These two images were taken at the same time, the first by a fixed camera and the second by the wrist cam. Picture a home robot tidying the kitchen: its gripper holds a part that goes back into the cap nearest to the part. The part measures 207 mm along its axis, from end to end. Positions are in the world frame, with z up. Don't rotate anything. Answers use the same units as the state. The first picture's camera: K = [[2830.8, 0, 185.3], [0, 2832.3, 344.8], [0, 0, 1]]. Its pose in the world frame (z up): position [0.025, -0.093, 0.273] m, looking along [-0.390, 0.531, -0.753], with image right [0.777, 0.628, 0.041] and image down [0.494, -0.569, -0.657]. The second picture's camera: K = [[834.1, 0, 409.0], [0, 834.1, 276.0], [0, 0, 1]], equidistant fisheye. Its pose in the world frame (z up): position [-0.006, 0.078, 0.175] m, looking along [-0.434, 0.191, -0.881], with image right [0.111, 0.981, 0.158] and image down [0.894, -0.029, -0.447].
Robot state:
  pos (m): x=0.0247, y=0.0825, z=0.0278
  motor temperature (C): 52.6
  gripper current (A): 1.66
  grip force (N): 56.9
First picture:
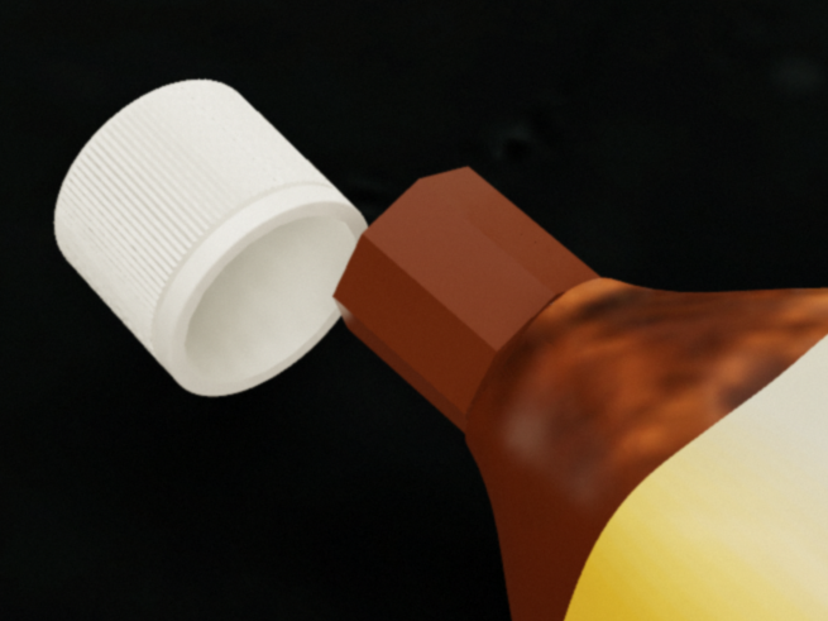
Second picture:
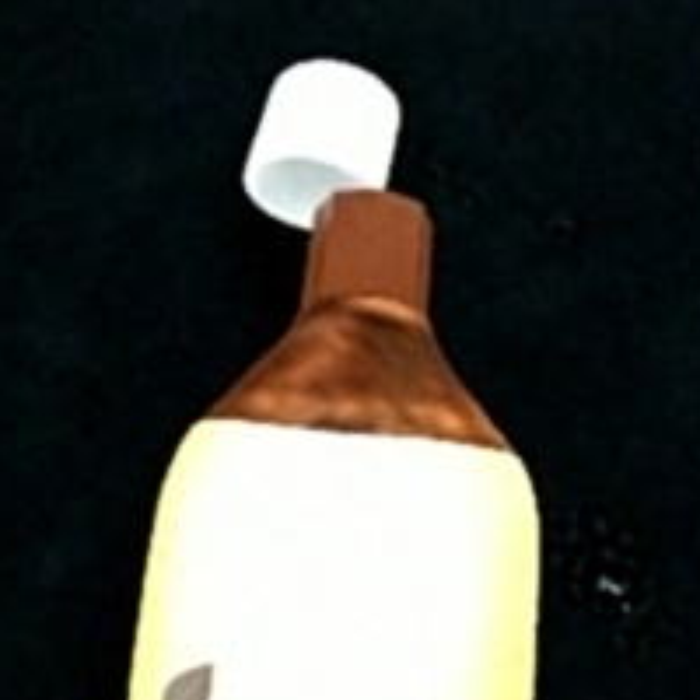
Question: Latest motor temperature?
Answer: 52.6 C
